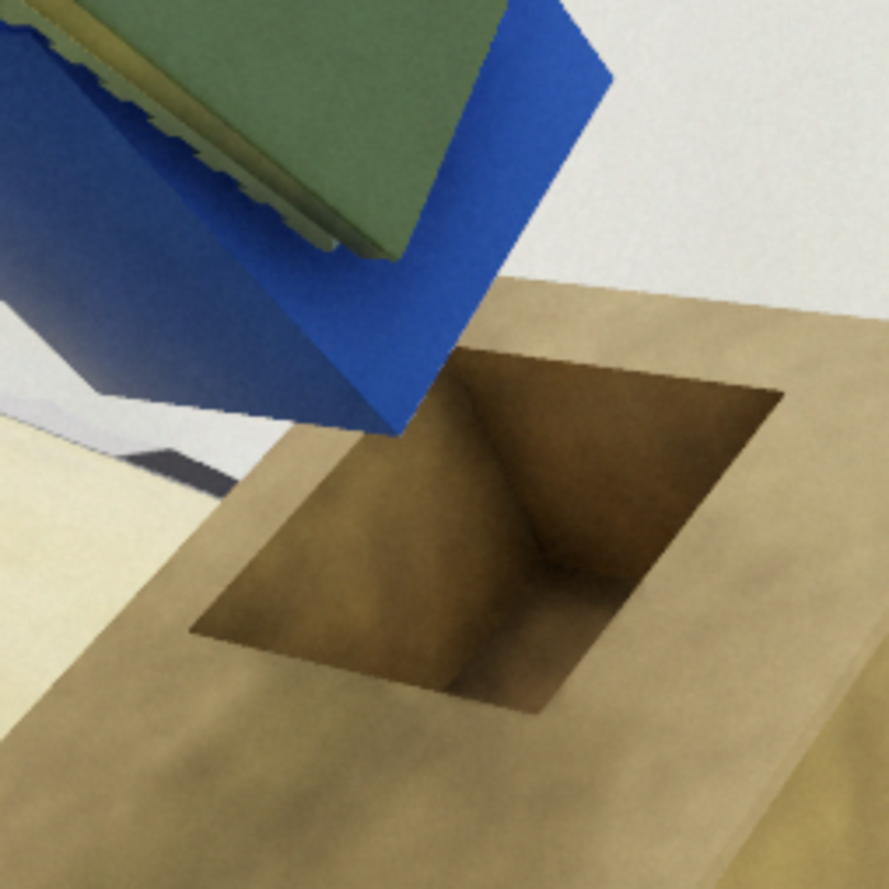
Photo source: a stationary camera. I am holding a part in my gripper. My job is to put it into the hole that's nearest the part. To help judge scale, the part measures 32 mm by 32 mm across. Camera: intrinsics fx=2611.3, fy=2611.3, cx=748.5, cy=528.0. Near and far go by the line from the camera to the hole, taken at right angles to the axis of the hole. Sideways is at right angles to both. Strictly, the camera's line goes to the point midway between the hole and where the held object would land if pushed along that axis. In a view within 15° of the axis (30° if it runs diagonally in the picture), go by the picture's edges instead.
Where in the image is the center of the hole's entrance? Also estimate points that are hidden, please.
(486, 512)
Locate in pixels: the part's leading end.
(352, 240)
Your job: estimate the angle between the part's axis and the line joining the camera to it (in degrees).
57 degrees
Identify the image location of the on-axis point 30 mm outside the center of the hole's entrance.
(336, 204)
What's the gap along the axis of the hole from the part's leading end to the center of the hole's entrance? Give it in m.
0.027 m
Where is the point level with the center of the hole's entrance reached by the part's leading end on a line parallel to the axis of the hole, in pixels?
(485, 511)
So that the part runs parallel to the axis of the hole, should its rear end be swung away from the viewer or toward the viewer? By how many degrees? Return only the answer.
Away, 6 degrees
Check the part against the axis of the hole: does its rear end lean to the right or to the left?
Left
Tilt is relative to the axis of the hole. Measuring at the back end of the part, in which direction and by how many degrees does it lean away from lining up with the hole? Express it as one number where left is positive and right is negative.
+12°
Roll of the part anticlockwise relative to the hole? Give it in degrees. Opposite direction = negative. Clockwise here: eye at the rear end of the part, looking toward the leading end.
-1
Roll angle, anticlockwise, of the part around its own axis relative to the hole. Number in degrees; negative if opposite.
-1
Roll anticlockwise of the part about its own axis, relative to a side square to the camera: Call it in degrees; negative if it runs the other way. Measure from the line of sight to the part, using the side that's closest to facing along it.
+29
